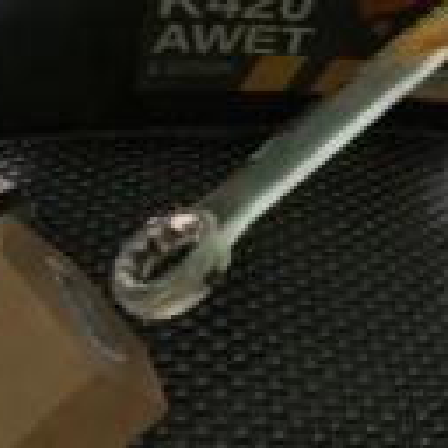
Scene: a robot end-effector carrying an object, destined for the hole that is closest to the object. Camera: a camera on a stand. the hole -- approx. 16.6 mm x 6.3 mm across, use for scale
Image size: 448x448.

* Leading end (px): [121, 303]
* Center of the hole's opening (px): [85, 307]
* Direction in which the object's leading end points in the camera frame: [-0.75, 0.66, -0.06]
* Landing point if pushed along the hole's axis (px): [97, 324]
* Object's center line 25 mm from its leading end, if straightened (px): [273, 172]
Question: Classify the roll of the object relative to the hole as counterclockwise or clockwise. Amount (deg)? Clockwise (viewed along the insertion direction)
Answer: 21 degrees clockwise
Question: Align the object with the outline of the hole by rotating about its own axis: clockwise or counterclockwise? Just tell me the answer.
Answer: Counterclockwise
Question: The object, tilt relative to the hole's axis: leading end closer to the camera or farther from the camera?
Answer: Closer
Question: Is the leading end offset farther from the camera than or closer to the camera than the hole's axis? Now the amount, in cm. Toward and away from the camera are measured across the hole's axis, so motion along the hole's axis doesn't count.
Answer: 0.1 cm closer
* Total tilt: 8 degrees
